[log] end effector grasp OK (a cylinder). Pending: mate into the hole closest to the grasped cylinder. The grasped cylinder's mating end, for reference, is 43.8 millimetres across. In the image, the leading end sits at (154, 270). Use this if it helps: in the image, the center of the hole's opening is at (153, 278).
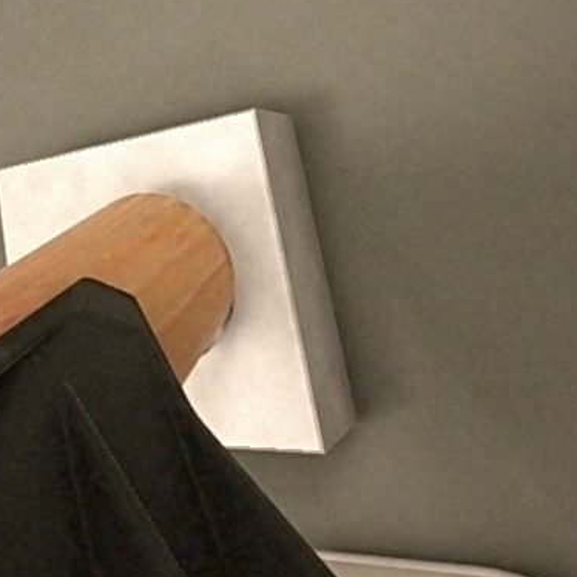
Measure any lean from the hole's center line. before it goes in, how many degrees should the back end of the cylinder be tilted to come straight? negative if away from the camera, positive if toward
-6°

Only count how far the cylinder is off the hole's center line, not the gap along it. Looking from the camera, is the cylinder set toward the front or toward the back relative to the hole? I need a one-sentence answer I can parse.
It is set toward the front.

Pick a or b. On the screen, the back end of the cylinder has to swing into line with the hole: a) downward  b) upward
b

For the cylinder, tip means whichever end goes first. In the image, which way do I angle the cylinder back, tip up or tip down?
Tip down

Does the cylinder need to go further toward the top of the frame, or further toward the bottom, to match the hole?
Further toward the bottom

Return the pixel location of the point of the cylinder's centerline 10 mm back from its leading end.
(141, 282)

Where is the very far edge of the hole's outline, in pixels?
(86, 293)

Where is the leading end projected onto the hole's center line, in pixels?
(137, 282)

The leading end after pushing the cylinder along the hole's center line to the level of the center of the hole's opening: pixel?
(170, 267)
